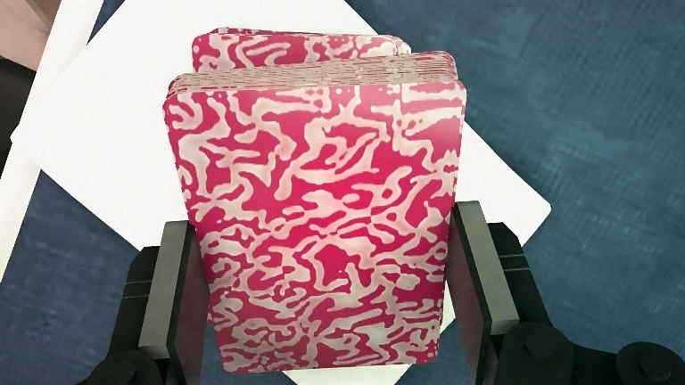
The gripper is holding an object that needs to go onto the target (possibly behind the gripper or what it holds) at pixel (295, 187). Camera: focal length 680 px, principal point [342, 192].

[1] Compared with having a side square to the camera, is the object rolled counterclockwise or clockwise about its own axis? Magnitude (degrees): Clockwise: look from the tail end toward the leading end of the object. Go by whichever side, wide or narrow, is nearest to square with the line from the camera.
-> 2 degrees counterclockwise

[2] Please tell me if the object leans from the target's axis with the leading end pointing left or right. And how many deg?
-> 1 degree left

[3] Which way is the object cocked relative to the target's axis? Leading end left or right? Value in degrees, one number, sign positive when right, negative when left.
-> -1

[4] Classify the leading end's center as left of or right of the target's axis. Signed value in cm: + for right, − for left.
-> 0.9

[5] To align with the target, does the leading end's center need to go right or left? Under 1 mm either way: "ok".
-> left

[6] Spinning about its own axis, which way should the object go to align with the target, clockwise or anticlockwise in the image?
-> It should go clockwise.

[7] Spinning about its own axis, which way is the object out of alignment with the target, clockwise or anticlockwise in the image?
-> It's out anticlockwise.

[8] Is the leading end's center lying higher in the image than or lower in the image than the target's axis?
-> higher

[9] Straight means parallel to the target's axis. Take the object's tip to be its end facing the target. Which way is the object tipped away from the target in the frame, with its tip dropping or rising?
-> rising

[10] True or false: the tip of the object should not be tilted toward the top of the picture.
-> True

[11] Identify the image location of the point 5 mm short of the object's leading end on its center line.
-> [328, 236]

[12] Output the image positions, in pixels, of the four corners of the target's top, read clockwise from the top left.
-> [189, 33], [398, 36], [388, 324], [200, 325]

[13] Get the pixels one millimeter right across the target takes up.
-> 3.4

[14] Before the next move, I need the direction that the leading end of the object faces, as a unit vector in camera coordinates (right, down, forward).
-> [-0.05, -0.63, 0.77]

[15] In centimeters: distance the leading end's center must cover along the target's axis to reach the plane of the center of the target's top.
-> Hard to tell when looking along the axis: about 3.1 to 5.2 cm. A side view would help.

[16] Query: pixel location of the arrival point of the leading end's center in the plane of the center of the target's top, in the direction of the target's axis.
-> [324, 185]

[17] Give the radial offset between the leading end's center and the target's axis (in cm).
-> 0.9
